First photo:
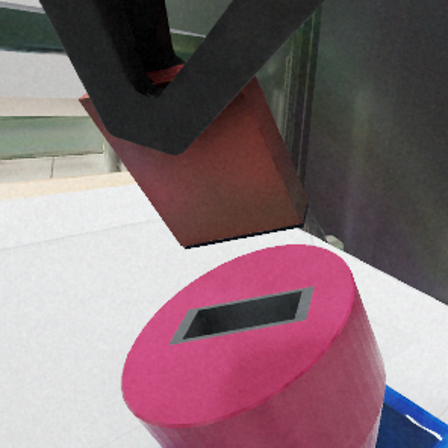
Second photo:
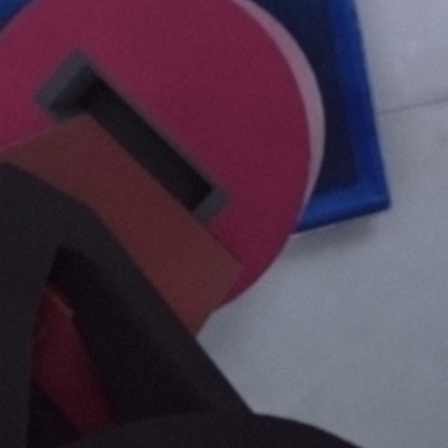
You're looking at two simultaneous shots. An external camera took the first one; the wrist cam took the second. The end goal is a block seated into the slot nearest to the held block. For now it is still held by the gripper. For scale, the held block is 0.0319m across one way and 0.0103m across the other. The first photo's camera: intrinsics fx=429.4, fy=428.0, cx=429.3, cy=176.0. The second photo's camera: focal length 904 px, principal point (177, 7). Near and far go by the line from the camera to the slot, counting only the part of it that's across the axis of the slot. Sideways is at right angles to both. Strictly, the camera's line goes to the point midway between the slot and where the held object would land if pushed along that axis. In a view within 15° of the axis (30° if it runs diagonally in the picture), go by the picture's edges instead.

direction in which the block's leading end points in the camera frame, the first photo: [0.17, 0.81, 0.57]
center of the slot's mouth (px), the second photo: (129, 146)
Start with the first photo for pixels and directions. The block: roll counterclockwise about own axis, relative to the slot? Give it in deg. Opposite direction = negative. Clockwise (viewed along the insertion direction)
0
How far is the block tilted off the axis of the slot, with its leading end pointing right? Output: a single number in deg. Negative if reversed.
3
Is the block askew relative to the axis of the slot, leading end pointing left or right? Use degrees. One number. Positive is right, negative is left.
3
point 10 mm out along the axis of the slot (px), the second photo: (113, 153)
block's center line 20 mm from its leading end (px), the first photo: (214, 164)
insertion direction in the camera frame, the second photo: [0.22, 0.04, 0.98]
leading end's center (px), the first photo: (249, 226)
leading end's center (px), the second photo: (145, 210)
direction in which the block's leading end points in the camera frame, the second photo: [0.28, -0.04, 0.96]
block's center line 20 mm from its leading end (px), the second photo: (96, 249)
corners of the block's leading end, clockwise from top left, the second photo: (90, 112), (246, 262), (201, 310), (50, 160)
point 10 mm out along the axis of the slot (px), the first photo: (230, 289)
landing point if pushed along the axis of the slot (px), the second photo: (184, 182)
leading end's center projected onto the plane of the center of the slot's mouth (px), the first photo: (285, 301)
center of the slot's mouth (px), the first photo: (244, 314)
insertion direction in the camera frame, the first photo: [0.18, 0.86, 0.48]
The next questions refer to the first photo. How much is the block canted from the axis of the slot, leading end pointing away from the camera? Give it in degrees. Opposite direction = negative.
5
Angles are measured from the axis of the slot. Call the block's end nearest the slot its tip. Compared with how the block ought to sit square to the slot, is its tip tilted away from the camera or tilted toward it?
Away from the camera
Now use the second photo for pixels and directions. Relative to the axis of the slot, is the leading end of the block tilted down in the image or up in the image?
up
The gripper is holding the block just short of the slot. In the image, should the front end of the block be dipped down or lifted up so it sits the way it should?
down
